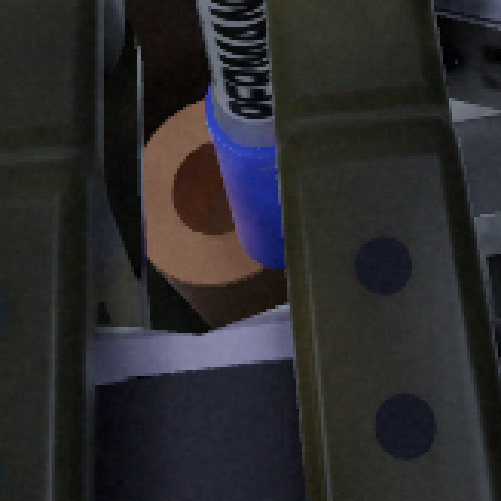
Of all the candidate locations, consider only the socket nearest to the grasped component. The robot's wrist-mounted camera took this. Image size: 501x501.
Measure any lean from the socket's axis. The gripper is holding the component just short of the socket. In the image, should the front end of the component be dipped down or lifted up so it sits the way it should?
up
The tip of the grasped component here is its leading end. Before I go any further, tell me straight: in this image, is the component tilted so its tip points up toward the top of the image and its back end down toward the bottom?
No
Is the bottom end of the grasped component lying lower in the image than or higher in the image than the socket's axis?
lower
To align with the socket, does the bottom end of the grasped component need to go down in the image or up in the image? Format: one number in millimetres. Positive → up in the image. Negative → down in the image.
9.1
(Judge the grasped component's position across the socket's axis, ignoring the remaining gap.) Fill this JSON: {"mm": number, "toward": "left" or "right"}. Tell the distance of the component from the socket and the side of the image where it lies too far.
{"mm": 12.6, "toward": "right"}
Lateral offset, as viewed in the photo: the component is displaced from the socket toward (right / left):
Right
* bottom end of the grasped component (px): [281, 224]
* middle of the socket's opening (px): [218, 186]
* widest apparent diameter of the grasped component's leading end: 91 px
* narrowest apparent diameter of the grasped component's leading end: 88 px
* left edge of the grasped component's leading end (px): [237, 225]
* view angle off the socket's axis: 27 deg
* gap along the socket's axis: 3.2 mm
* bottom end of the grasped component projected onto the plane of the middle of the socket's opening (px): [286, 231]
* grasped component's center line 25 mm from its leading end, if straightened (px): [242, 170]
